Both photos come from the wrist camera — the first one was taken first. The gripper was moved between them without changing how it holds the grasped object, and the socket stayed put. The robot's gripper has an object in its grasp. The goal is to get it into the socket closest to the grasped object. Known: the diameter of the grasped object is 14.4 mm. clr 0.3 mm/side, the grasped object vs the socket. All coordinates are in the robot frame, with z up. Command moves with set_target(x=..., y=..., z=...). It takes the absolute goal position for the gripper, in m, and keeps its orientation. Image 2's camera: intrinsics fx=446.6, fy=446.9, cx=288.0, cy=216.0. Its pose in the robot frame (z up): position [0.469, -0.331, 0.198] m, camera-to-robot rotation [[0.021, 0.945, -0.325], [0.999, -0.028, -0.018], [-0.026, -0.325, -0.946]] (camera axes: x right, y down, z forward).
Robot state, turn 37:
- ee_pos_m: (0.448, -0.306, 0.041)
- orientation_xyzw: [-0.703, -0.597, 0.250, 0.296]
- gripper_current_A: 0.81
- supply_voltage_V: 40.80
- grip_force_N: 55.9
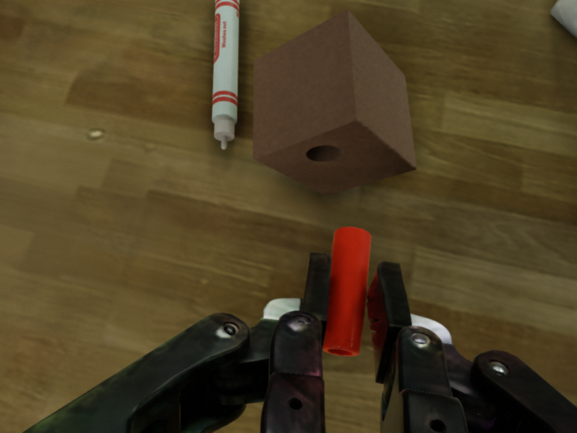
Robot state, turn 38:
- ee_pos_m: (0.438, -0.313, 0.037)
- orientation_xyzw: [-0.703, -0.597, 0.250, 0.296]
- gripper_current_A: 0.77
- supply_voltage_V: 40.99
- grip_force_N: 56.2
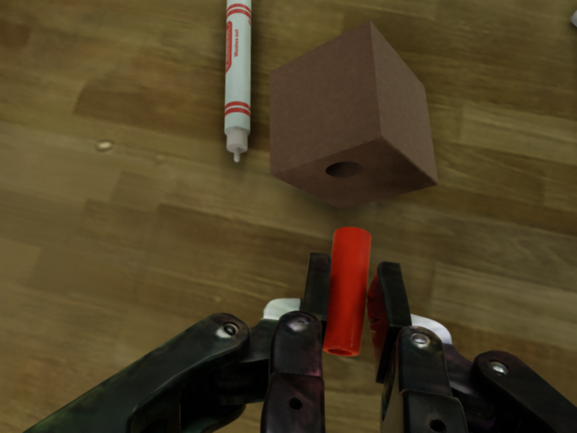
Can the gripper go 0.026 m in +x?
set_target(x=0.464, y=-0.313, z=0.037)
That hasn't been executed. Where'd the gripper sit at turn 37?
(0.448, -0.306, 0.041)
